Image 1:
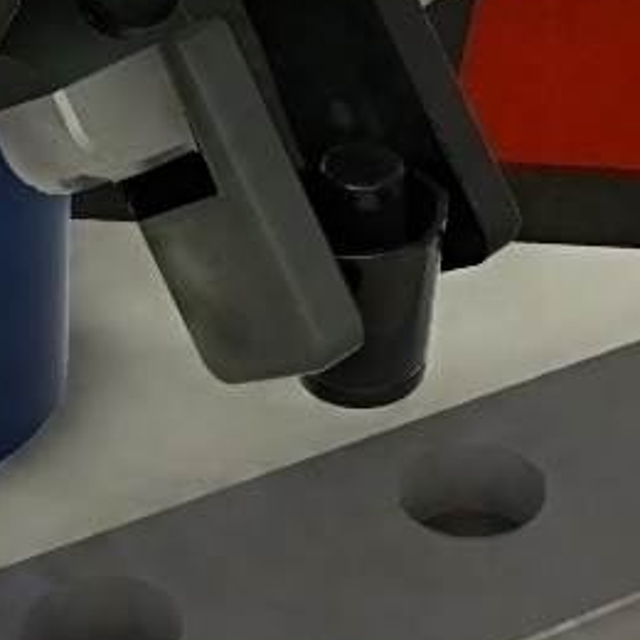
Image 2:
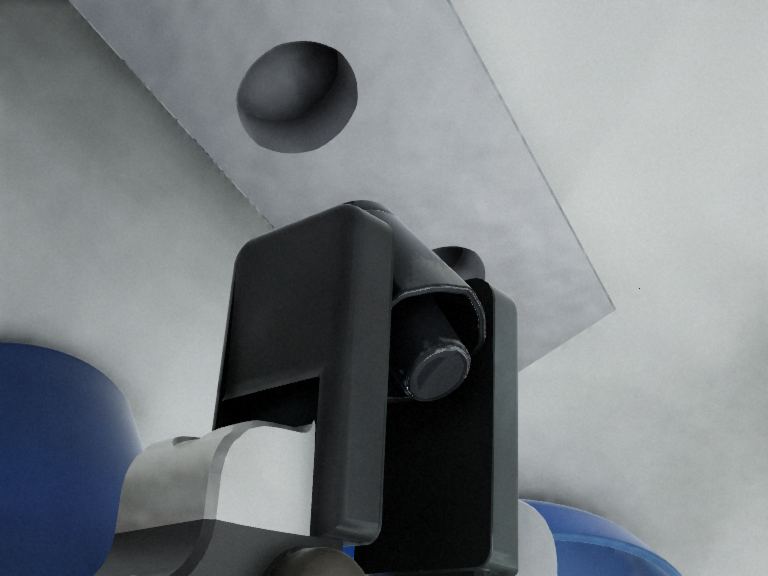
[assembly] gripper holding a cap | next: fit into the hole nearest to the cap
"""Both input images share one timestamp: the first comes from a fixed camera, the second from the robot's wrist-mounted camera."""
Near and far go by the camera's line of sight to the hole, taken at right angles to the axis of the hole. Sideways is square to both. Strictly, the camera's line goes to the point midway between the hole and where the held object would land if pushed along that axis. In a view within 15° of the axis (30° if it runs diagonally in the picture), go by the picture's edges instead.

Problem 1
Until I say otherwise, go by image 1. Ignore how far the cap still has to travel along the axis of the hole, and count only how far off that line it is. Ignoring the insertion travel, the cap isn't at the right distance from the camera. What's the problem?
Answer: It's too close to the camera.
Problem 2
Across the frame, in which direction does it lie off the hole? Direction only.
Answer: left
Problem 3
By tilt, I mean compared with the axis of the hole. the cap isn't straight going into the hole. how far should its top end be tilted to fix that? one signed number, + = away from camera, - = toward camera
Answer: +5°
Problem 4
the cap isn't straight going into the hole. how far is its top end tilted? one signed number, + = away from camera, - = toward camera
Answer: -5°
